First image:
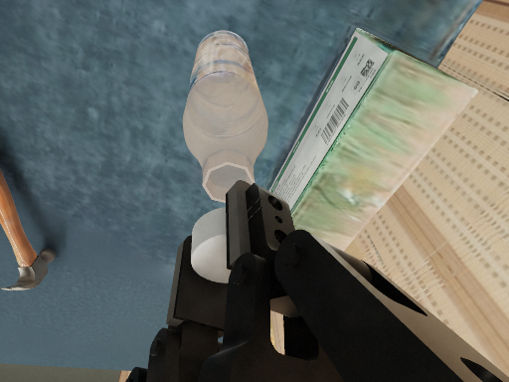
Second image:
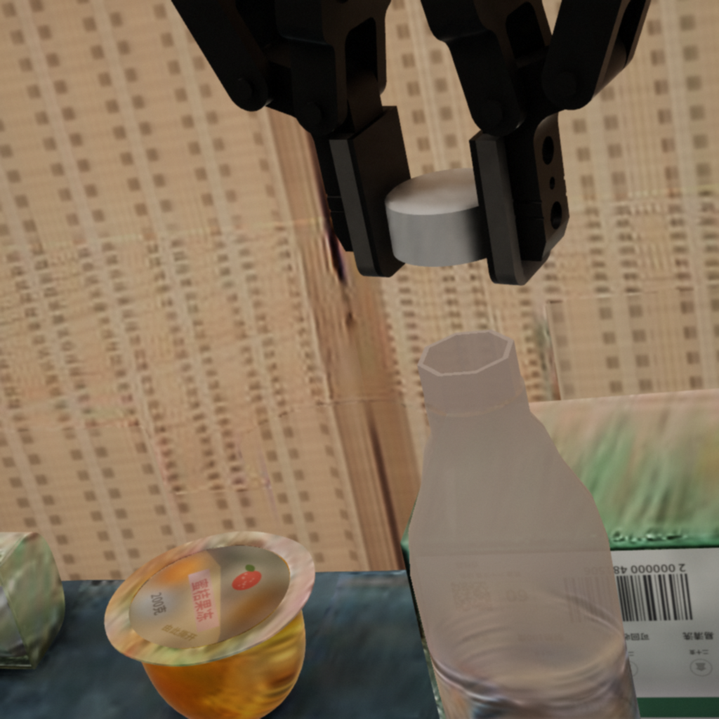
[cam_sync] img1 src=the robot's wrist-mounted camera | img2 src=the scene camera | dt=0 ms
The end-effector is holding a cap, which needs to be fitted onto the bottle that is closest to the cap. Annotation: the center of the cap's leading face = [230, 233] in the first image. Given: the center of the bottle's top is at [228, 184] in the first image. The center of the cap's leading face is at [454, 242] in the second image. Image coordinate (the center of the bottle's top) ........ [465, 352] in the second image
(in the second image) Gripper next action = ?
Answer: Swing the cap's rear end 2.9° left, pivoting on its leading end. Move the cap 3 mm left. Then push it straight on.
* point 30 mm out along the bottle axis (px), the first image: [231, 228]
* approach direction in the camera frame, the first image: [-0.10, -0.61, 0.78]
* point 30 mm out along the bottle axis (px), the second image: [442, 243]
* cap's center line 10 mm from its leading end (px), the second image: [449, 203]
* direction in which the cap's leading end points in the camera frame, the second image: [0.16, 0.90, 0.41]
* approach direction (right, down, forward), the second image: [0.21, 0.88, 0.43]
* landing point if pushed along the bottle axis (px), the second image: [476, 350]
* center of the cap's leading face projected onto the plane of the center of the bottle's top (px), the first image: [228, 188]
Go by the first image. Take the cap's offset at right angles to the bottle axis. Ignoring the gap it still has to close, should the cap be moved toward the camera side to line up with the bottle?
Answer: Yes
